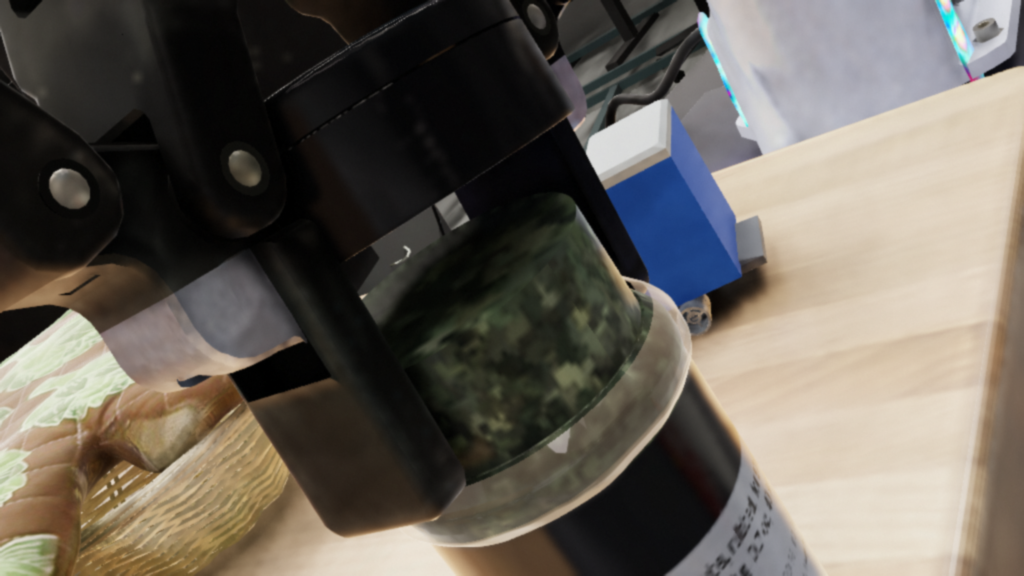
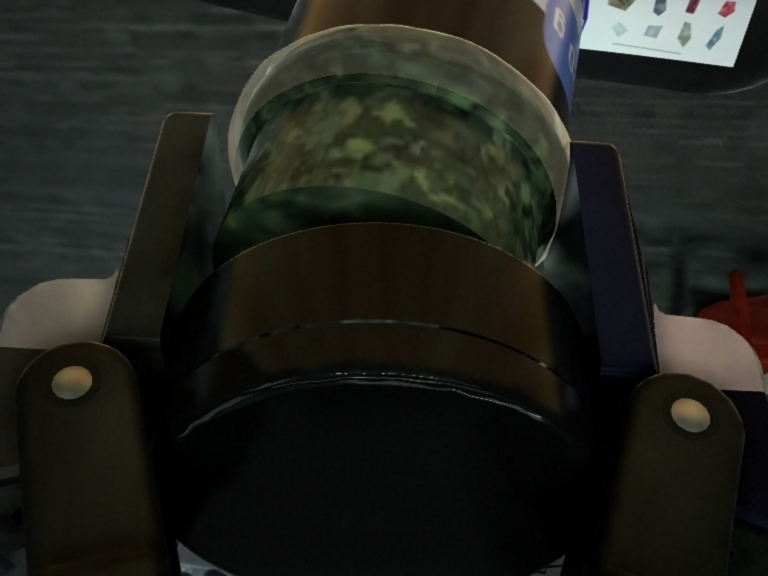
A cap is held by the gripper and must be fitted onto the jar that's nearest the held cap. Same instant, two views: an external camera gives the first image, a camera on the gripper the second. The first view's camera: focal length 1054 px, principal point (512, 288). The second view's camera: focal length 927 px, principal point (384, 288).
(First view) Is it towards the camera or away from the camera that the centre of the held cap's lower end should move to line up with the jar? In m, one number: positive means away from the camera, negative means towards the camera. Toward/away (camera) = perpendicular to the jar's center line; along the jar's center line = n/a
-0.0023
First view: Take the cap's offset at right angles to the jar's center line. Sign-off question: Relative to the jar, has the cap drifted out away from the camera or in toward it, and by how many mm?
Out away from the camera, 2.3 mm
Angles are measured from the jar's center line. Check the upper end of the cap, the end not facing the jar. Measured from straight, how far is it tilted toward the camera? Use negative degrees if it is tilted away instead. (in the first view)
-12°
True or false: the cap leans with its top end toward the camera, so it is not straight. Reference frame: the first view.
False
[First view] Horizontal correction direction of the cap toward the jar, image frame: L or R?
L
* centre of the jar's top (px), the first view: (443, 283)
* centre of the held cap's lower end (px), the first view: (417, 210)
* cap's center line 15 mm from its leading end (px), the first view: (355, 113)
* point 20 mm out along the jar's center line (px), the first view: (357, 162)
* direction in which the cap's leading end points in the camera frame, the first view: [0.53, 0.84, 0.13]
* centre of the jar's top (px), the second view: (367, 297)
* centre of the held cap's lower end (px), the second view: (378, 368)
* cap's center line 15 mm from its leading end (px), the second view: (375, 474)
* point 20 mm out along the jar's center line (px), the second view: (330, 433)
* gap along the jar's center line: 0.0098 m
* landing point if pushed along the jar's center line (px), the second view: (394, 304)
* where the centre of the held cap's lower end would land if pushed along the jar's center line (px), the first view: (457, 267)
